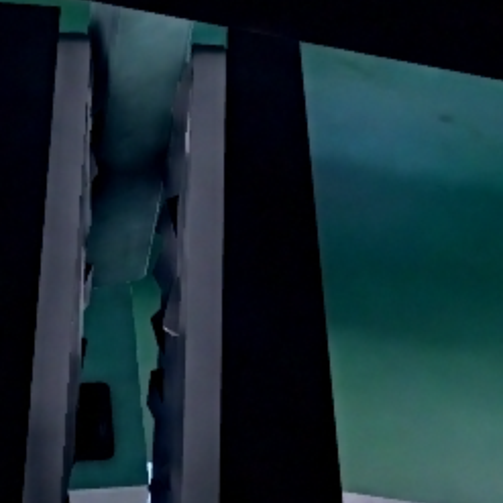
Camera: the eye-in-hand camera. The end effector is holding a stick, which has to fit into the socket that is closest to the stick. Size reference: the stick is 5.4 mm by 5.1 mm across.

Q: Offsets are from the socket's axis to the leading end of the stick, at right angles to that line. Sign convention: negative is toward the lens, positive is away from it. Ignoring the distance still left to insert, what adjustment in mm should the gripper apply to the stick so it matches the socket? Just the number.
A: 1
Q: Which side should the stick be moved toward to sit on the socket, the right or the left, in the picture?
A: left
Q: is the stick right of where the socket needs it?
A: yes
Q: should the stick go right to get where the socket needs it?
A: no
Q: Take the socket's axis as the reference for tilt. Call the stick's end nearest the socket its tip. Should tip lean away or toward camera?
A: toward
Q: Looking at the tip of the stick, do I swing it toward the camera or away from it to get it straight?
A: Toward
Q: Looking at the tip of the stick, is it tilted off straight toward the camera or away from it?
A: Away
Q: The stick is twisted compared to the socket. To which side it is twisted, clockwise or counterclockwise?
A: Counterclockwise
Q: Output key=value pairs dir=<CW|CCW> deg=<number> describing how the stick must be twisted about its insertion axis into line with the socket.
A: dir=CW deg=9
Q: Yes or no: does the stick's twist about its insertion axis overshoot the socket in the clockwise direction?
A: No
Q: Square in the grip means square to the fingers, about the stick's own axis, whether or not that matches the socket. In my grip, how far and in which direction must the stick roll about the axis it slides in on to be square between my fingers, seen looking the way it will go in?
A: 15° clockwise
